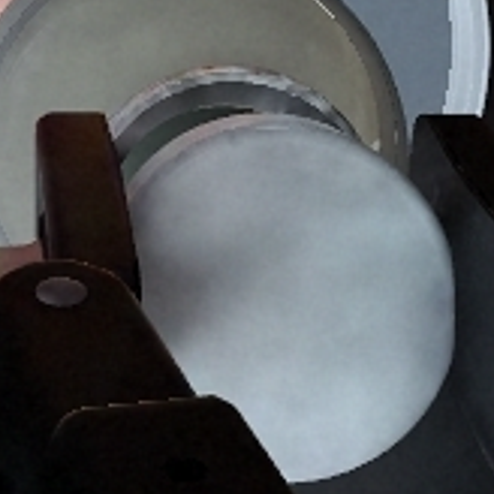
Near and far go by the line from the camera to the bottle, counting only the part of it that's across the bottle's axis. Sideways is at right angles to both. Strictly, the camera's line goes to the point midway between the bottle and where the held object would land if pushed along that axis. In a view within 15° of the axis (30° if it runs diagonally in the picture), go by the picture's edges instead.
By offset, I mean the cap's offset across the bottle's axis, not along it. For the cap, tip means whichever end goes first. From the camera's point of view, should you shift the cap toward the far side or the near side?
The near side

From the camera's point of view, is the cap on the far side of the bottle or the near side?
The far side

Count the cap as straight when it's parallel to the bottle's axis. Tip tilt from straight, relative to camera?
4° away from the camera.
